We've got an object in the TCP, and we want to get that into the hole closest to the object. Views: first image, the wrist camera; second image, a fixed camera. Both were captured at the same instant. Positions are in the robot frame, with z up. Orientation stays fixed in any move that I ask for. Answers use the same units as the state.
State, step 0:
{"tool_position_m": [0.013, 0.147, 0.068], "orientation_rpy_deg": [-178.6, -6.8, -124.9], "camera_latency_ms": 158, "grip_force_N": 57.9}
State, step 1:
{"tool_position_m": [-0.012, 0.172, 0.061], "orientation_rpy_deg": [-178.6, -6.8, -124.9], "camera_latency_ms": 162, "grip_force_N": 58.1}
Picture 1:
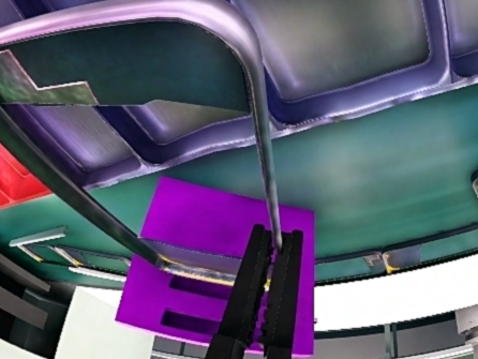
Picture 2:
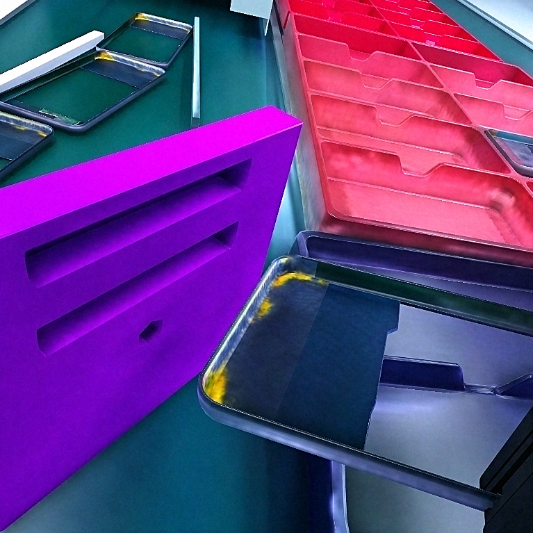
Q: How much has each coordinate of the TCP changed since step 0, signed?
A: [-0.025, 0.025, -0.007]
